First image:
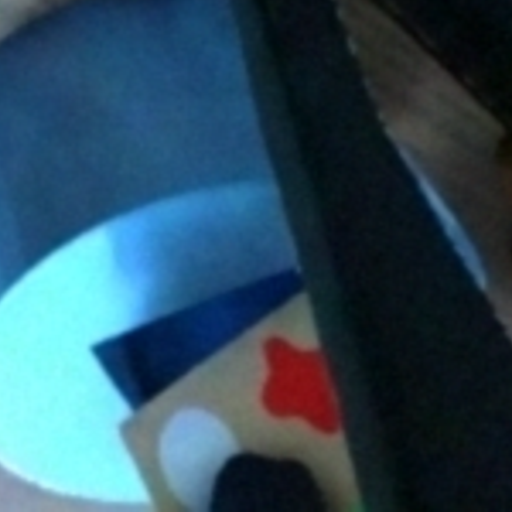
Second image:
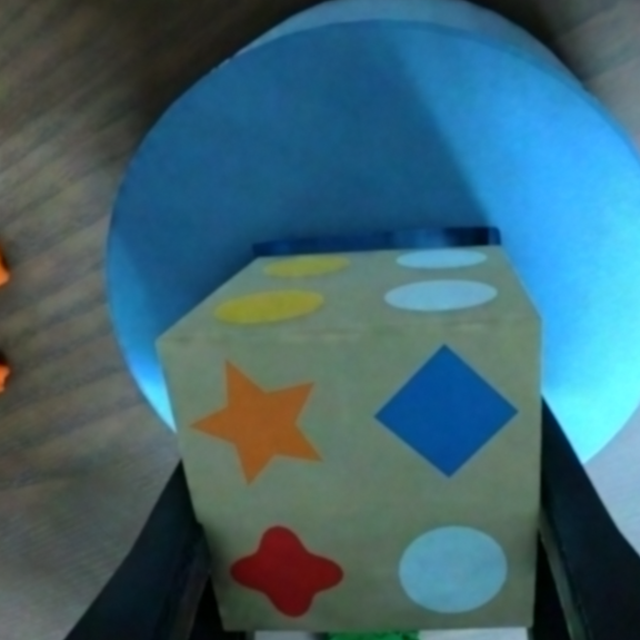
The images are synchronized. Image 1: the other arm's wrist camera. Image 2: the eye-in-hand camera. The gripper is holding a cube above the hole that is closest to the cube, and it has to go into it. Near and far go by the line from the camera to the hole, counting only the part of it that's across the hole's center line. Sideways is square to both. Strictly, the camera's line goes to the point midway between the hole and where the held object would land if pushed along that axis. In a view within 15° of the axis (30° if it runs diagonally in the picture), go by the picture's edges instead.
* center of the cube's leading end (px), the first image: [237, 405]
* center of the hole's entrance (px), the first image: [224, 362]
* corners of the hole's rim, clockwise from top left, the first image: [85, 345], [301, 263], [356, 377], [157, 448]
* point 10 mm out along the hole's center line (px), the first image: [246, 415]
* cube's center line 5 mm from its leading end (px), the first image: [254, 431]
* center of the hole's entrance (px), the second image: [383, 341]
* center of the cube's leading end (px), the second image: [383, 365]
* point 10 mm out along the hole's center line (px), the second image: [381, 367]
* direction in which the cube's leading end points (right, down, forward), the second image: [0.07, -0.42, 0.91]
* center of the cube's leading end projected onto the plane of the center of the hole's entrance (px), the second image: [385, 345]
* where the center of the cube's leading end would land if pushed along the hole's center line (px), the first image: [221, 364]
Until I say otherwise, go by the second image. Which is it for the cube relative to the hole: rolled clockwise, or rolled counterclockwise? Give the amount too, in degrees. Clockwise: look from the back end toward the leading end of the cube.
1 degree clockwise
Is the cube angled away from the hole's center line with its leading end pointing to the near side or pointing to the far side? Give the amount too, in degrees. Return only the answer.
13 degrees to the far side
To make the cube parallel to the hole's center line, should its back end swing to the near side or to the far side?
far side
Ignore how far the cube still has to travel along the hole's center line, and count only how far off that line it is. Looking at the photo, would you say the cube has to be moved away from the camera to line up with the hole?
No
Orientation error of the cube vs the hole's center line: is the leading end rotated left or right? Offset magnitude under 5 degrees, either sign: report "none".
none
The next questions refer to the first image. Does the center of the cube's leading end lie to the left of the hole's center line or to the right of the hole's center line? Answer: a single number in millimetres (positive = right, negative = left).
-1.0
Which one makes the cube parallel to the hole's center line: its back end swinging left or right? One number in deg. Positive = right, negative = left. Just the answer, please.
-13
